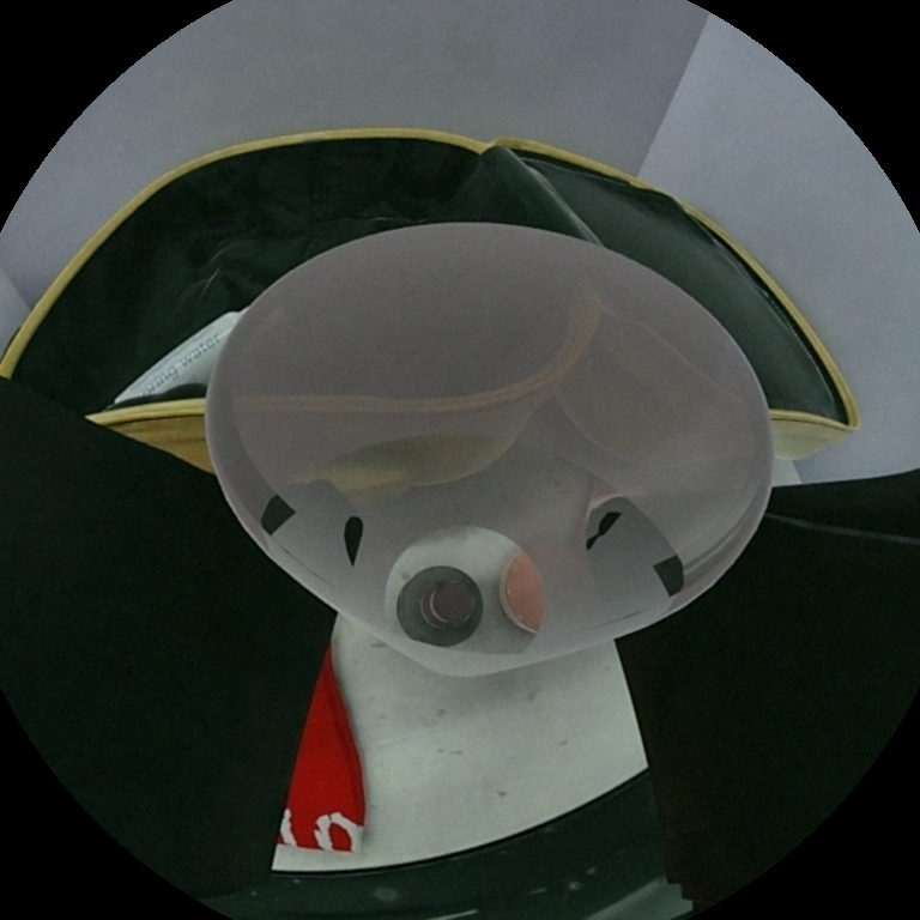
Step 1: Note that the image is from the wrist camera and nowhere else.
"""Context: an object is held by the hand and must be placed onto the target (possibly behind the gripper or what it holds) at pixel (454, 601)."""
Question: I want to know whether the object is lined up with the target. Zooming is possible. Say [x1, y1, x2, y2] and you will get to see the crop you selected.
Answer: [340, 440, 590, 690]
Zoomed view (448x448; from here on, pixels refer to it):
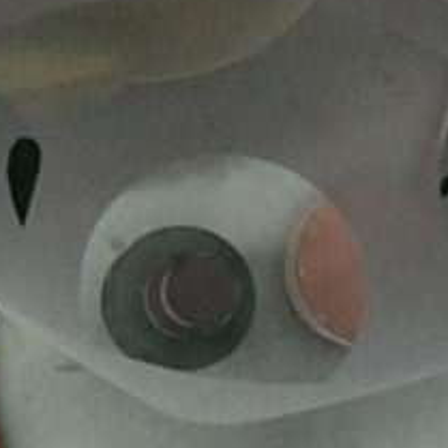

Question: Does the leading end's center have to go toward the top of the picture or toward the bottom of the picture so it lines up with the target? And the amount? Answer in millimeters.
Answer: 0.1 mm up

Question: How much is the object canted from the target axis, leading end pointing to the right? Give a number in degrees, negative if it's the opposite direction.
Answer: 7

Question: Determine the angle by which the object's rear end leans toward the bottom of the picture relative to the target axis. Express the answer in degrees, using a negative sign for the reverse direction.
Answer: -10

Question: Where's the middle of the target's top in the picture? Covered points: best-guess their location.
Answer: x=203, y=289

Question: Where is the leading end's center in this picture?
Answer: x=223, y=282

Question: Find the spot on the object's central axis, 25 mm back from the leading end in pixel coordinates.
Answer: x=230, y=240

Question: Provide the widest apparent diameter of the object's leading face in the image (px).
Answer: 284

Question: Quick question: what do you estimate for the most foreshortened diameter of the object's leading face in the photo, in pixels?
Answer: 269

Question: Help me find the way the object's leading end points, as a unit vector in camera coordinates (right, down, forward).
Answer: [-0.02, 0.58, 0.81]

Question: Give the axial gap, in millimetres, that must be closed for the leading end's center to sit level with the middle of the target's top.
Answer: Unclear from nearly end-on: roughly 17 to 32 mm. A side view would help.

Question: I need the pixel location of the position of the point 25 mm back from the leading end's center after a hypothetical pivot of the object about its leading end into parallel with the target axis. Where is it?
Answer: x=253, y=270

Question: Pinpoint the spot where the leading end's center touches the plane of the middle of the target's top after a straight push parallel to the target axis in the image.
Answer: x=204, y=290
